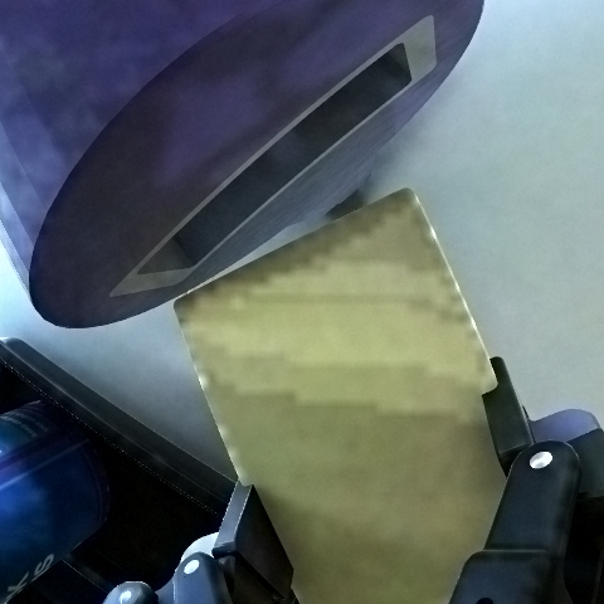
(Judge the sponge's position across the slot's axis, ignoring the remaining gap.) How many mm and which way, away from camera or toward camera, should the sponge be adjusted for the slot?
22.7 mm toward the camera.
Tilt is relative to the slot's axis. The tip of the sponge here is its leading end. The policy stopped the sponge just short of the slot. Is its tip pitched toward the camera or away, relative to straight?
Its tip is pitched away from the camera.
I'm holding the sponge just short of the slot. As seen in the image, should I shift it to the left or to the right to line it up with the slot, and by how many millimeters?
To the right, 8.4 mm
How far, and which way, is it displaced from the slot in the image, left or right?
8.4 mm left
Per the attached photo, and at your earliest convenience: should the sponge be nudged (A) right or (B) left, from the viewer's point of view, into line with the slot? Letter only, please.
A
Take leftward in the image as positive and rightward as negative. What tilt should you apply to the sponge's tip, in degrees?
15°
